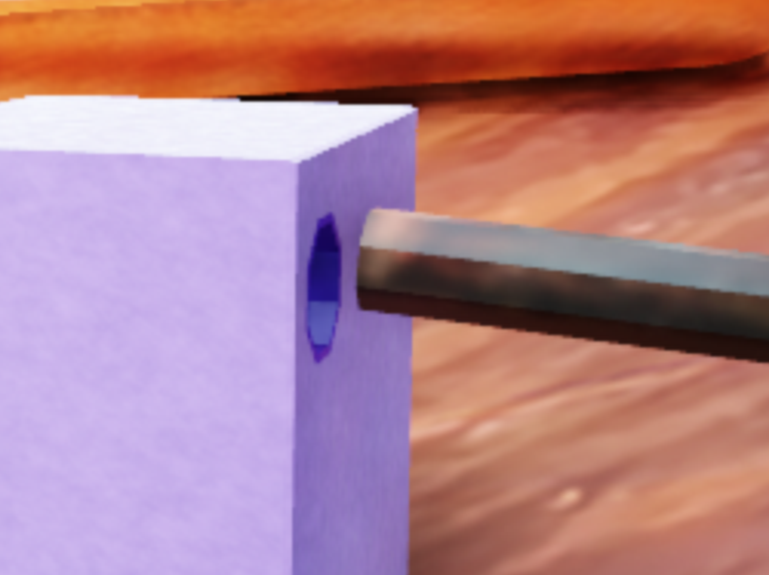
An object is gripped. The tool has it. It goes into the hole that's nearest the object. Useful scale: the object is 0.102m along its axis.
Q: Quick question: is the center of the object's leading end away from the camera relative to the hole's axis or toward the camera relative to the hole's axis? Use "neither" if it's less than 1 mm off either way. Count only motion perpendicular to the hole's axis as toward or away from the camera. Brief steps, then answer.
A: Leading end at (366,258), hole at (324,287)
Gap along the axis ≈ 3.5 mm
Pushed straight in, it lands at (320,256)
Its miss has a component of 5.4 px toward the camera
Scale that way ≈ 3.11 px/mm
Offset = 5.4 / 3.11 = 1.7 mm
Final answer: toward
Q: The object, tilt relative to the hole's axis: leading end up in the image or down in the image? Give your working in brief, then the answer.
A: Leading end at (366,258)
20 mm back along its center line: (643,292)
If it were straight, that would be at (644,273)
The difference has a component of 19.2 px down in the image
At about 14.1 px/mm, that's 19.2 / 14.1 = 1.4 mm
Its back end leans asin(1.4 / 20) = 4° that way, so its leading end points up in the image
Final answer: up
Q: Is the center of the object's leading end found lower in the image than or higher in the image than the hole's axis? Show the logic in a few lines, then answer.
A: Leading end at (366,258), hole at (324,287)
Gap along the axis ≈ 3.5 mm
Pushed straight in, it lands at (320,256)
Its miss has a component of 31.5 px up in the image
Scale that way ≈ 13.38 px/mm
Offset = 31.5 / 13.38 = 2.4 mm
Final answer: higher
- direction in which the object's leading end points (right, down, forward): [-0.95, -0.12, 0.30]
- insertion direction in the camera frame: [-0.94, -0.05, 0.33]
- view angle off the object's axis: 80°
